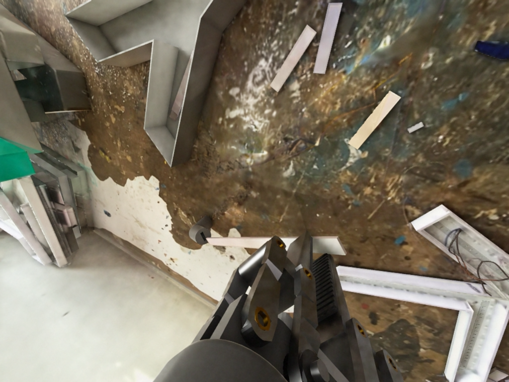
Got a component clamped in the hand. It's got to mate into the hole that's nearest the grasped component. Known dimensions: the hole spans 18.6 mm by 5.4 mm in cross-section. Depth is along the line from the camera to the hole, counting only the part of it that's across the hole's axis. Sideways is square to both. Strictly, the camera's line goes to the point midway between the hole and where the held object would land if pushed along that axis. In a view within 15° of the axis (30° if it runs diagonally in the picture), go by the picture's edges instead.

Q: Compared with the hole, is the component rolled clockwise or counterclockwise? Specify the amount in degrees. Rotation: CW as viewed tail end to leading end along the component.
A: Unclear from this view: somewhere between 14° clockwise and 18° counterclockwise. A closer look or another angle would help.
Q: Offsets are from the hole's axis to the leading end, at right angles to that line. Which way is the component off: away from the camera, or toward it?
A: away
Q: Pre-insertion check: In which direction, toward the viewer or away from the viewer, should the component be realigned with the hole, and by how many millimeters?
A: Toward the viewer, 7.4 mm
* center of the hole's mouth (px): x=203, y=236
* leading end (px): x=208, y=241
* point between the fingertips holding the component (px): x=310, y=252
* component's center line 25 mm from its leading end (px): x=213, y=241
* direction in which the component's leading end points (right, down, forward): [-0.58, 0.20, 0.79]
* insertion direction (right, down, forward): [-0.55, 0.03, 0.84]
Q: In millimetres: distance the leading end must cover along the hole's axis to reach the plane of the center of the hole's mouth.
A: Hard to tell at this size: roughly 5 to 45 mm. A closer look would help.
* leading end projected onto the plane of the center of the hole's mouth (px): x=205, y=239
